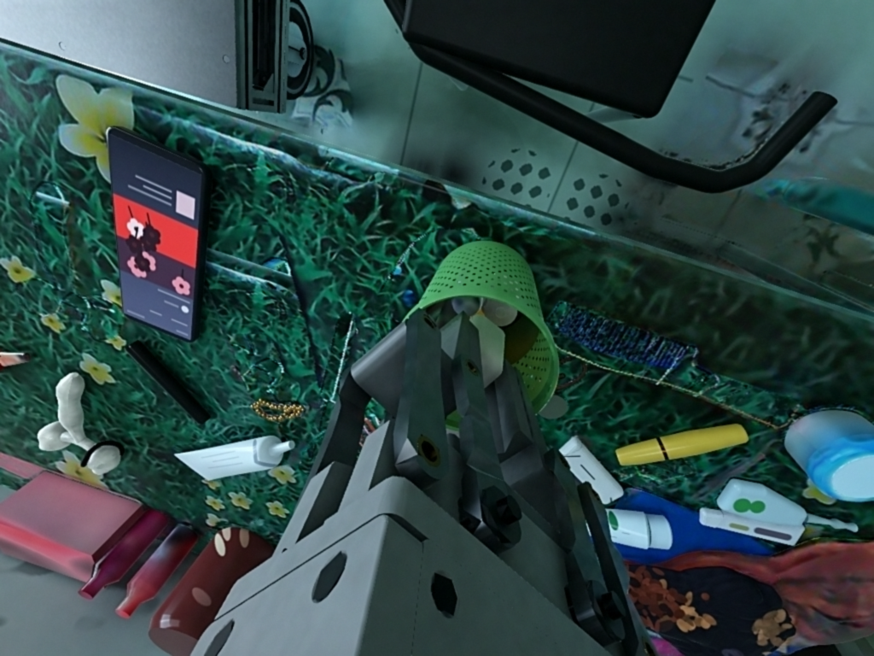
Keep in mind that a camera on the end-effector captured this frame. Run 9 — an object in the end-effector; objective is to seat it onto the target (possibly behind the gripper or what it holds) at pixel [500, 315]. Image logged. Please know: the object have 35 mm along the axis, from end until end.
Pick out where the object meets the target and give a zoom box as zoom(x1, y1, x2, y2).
zoom(430, 280, 530, 380)
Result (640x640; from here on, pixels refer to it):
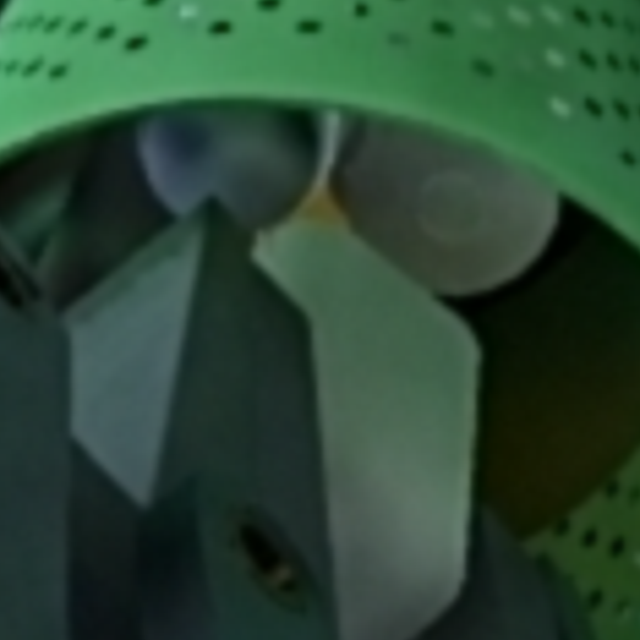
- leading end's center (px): (327, 350)
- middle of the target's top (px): (450, 223)
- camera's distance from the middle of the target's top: 22.4 cm
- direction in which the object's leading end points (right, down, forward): [0.19, -0.47, 0.86]
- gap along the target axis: 28.4 mm
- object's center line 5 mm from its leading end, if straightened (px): (324, 378)
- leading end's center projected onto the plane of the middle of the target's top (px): (345, 208)
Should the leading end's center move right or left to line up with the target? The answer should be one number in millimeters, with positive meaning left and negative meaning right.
-10.0
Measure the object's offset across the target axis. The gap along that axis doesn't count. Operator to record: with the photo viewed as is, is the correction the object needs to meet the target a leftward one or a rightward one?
Rightward
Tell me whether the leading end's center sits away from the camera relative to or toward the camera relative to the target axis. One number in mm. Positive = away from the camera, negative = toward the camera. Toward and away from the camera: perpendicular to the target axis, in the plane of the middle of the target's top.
-0.7
